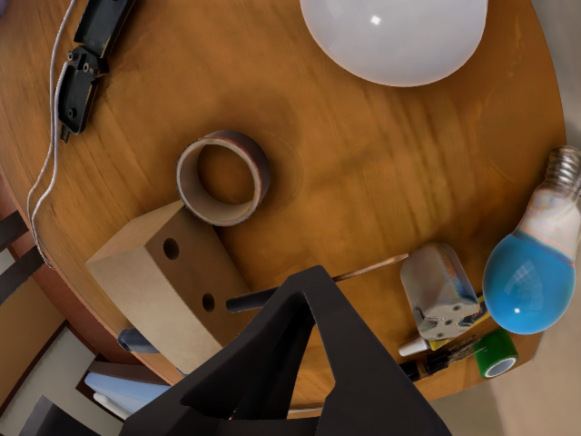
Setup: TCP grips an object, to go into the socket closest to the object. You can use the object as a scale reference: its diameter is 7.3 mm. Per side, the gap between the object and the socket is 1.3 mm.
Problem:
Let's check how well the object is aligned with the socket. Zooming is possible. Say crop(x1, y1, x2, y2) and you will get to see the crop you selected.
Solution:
crop(180, 240, 320, 380)
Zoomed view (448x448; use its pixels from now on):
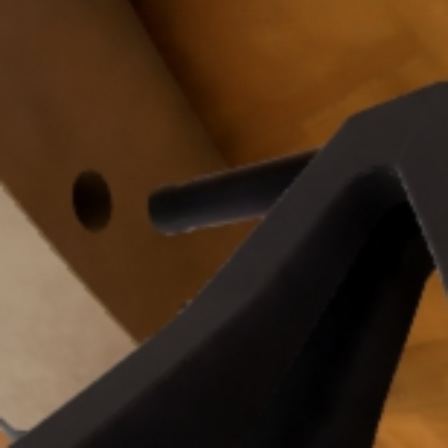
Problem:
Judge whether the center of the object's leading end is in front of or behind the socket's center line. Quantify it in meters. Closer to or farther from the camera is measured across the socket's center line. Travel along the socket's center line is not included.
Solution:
0.0019 m in front
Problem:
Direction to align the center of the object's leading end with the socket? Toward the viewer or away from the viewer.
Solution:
Away
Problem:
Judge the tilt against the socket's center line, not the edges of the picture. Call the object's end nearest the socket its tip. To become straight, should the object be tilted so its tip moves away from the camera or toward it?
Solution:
It should be tilted so its tip moves toward the camera.
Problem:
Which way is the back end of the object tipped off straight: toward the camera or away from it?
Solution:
The back end is tipped toward the camera.
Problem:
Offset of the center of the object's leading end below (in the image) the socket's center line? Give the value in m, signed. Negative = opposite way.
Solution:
0.0026
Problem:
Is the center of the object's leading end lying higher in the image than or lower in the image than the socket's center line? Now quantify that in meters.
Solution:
0.0026 m lower
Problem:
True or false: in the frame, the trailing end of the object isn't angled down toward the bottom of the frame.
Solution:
True
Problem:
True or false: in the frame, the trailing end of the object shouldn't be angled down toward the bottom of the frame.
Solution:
False
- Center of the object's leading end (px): (163, 210)
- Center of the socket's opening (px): (92, 201)
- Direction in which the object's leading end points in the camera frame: [-0.82, 0.35, 0.44]
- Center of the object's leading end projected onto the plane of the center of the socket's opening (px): (87, 218)
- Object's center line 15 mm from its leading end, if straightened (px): (254, 200)
